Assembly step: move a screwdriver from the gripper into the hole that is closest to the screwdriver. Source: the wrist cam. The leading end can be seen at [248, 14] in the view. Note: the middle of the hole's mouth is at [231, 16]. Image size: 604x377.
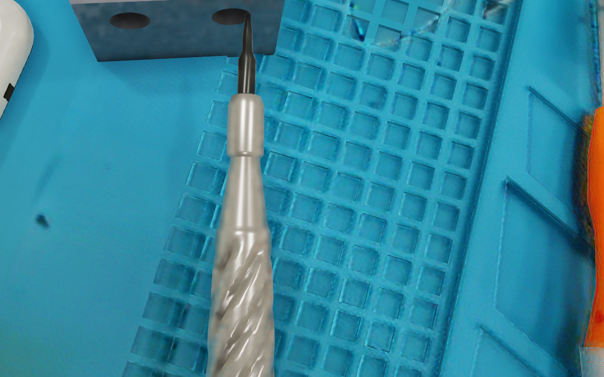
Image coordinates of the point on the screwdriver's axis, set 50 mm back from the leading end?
[243, 251]
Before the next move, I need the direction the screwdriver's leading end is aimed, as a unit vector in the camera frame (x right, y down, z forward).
[0.01, -0.99, 0.14]
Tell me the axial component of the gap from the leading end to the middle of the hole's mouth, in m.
0.001 m
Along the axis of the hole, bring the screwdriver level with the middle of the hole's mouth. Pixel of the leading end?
[247, 9]
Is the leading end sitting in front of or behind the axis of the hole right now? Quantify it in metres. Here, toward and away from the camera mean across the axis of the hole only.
In front, 0.003 m
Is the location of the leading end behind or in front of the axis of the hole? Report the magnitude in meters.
In front, 0.003 m
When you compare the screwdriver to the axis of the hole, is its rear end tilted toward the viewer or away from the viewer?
Away
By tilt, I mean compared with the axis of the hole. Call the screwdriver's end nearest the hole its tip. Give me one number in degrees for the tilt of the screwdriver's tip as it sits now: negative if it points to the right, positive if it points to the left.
-5.7°
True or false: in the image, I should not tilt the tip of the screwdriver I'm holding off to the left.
False
